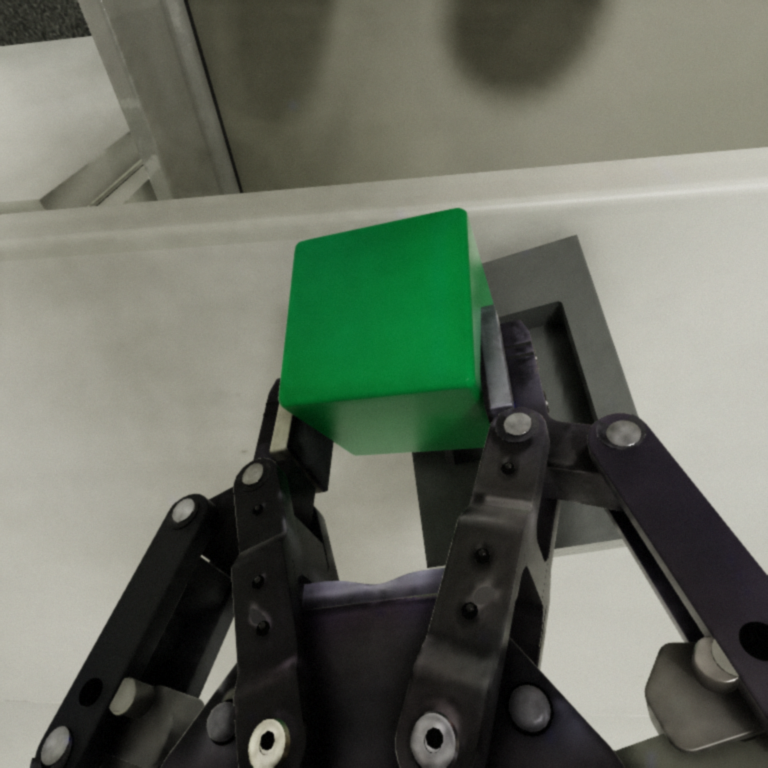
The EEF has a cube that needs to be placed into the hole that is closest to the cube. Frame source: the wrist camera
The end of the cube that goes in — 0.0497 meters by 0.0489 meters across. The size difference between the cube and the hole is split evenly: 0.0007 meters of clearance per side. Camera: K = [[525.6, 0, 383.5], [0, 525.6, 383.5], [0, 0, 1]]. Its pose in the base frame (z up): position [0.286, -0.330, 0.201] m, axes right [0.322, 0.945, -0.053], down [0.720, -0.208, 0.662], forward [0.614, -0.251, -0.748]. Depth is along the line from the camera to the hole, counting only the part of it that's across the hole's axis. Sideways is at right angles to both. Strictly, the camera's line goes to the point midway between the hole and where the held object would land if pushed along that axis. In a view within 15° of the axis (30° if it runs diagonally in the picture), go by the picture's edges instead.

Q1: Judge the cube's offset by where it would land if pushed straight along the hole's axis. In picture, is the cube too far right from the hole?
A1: No
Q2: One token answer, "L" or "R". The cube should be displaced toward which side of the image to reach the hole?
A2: R
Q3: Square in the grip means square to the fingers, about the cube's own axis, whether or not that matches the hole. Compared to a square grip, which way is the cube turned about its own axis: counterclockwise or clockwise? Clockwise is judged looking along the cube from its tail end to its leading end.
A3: clockwise
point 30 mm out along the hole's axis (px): (490,343)
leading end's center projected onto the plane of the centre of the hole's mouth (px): (437,398)
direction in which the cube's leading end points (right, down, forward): [0.33, 0.38, 0.87]
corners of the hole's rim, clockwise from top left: (425,337), (561,299), (602,435), (446,467)
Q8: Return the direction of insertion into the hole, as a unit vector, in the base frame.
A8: [0.91, 0.03, -0.41]
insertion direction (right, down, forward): [0.35, 0.37, 0.86]
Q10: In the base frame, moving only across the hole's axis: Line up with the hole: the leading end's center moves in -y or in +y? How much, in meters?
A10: +y, 0.0243 m
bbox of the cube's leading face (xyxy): [352, 303, 504, 457]
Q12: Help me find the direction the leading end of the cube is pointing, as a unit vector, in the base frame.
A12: [0.91, 0.02, -0.42]
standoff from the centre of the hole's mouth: 0.0172 m
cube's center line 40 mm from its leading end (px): (384,321)
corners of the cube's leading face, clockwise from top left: (358,324), (494,303), (504,447), (352,457)
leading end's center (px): (424,379)
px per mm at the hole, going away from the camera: 2.7
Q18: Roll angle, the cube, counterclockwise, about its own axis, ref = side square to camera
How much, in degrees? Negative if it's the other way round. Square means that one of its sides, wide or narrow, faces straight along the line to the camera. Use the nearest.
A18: -31
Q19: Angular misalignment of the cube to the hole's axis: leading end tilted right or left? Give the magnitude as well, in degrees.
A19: left, 1 deg
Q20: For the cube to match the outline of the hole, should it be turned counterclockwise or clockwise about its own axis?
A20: counterclockwise
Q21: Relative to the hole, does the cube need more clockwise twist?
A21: No.
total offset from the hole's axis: 0.0243 m
